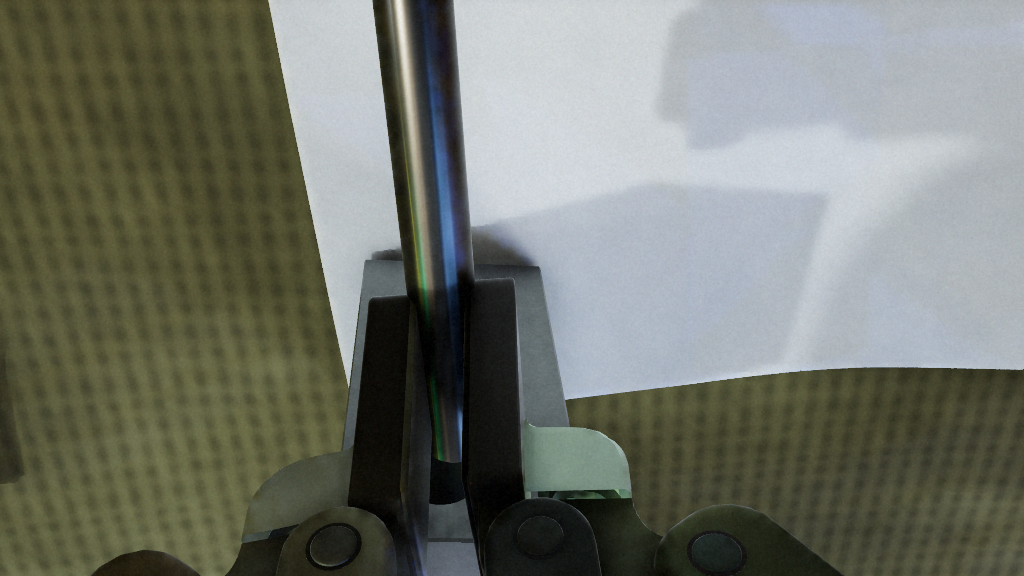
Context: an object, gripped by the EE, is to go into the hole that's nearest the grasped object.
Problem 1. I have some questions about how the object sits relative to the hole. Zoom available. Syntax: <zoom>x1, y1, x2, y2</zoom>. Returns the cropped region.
<zoom>280, 256, 600, 576</zoom>
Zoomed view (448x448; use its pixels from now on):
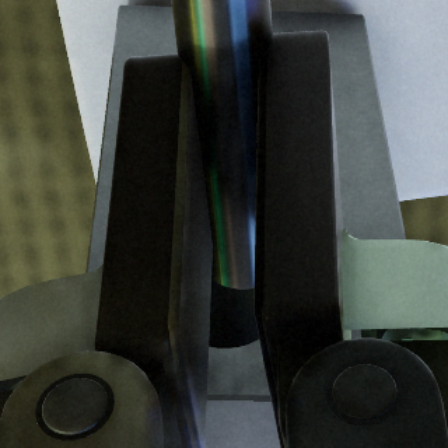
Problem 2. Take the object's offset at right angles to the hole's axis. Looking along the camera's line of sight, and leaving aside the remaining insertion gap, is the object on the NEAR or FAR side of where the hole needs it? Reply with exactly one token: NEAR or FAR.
NEAR
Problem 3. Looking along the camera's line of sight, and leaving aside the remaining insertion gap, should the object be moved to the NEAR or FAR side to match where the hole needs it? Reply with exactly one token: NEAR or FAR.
FAR
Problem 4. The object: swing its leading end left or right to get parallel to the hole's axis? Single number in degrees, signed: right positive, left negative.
-7
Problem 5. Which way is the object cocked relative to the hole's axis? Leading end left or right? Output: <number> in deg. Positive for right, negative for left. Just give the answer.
7
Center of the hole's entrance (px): [223, 312]
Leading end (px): [246, 265]
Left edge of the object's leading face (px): [203, 267]
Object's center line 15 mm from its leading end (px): [235, 153]
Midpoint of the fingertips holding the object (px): [234, 119]
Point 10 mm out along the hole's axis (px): [227, 245]
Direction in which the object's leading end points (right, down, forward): [0.05, 0.86, 0.51]
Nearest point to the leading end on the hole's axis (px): [227, 239]
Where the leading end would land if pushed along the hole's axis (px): [241, 338]
